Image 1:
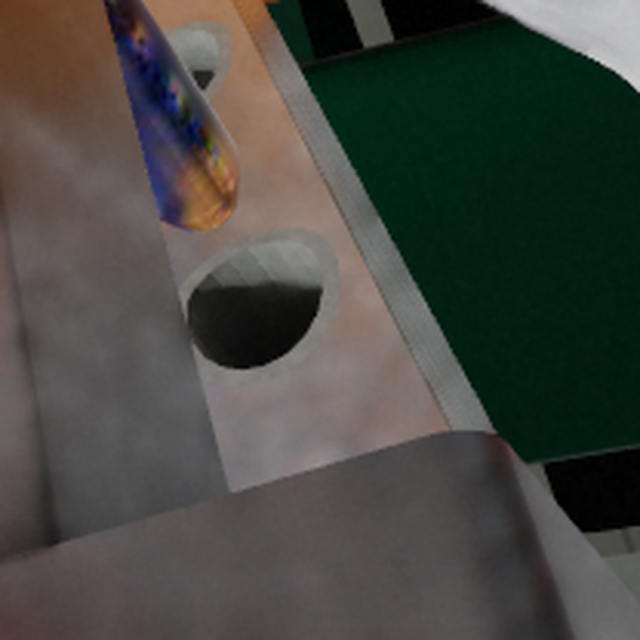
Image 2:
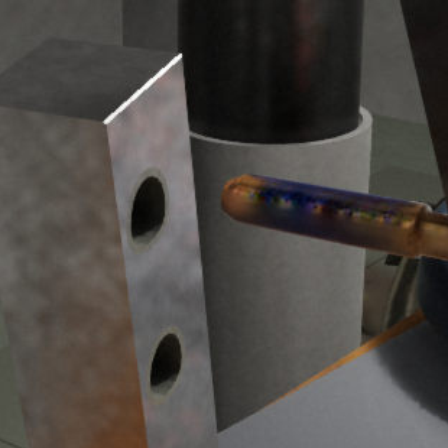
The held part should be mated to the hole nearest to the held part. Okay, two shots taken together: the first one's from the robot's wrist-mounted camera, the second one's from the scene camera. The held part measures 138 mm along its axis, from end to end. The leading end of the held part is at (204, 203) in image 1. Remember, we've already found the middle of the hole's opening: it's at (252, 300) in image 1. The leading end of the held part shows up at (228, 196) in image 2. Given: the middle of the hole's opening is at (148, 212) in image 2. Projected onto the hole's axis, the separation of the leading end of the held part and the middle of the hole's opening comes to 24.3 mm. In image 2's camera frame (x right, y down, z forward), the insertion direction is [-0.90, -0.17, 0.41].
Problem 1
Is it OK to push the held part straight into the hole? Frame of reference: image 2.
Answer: Not yet. Swing the held part's rear end 3° to the far side, pivoting on its leading end. Move the held part 6.9 mm toward the bottom of the picture and 9.9 mm to the far side. Then push it straight in.
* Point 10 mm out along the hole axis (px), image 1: (209, 243)
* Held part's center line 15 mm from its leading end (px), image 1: (137, 100)
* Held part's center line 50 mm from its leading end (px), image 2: (437, 237)
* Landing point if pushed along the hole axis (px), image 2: (134, 181)
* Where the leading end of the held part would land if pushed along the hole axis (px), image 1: (317, 354)

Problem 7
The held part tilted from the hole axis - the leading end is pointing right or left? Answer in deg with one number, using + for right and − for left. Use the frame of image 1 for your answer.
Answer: -3

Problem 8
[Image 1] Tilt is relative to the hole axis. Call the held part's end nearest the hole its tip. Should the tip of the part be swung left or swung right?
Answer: It should be swung right.
